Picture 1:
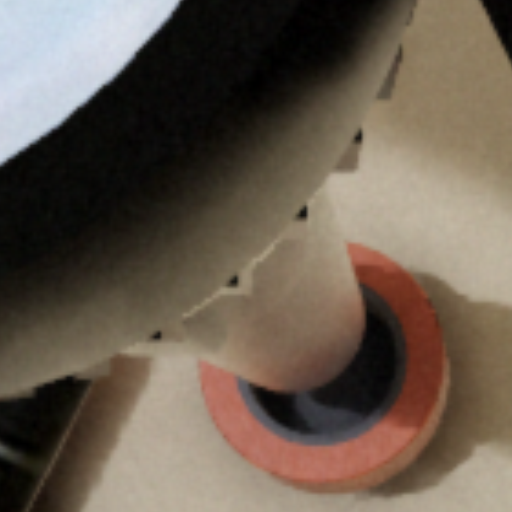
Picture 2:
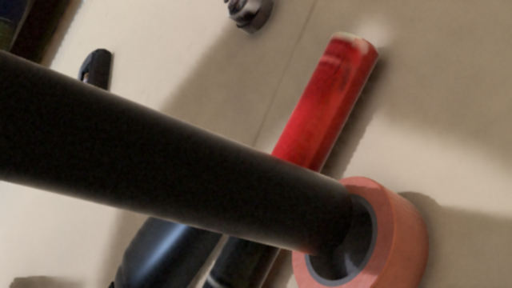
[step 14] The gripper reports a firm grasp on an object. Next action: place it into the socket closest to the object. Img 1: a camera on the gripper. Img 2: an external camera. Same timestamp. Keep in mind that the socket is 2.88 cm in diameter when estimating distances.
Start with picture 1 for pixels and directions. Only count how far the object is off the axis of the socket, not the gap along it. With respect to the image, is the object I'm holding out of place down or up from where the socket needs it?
up
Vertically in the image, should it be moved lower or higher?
Lower
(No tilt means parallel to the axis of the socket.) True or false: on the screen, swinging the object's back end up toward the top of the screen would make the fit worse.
False
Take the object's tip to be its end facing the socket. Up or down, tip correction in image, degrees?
Down 8.3°
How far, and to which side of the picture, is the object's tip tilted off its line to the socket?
3.6° to the left
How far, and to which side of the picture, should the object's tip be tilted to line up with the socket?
3.6° to the right
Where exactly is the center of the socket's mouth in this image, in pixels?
(320, 359)
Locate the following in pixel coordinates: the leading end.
(291, 318)
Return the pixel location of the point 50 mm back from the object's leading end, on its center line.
(267, 291)
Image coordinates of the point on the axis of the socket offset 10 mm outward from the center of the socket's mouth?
(313, 347)
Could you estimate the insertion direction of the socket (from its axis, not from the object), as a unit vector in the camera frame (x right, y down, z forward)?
[0.18, 0.28, 0.94]
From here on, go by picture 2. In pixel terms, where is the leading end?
(322, 216)
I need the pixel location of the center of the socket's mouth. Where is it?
(338, 238)
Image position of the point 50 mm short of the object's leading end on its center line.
(210, 181)
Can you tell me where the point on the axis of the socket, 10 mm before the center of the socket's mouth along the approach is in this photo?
(318, 229)
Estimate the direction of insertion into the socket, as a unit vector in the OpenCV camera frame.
[0.75, 0.41, 0.52]
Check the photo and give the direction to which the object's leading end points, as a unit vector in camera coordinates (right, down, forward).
[0.73, 0.29, 0.62]
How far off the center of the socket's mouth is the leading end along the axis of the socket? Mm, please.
5 mm
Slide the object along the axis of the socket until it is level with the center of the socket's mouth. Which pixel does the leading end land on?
(331, 221)
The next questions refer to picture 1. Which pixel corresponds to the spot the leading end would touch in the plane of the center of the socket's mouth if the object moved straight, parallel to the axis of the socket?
(294, 324)
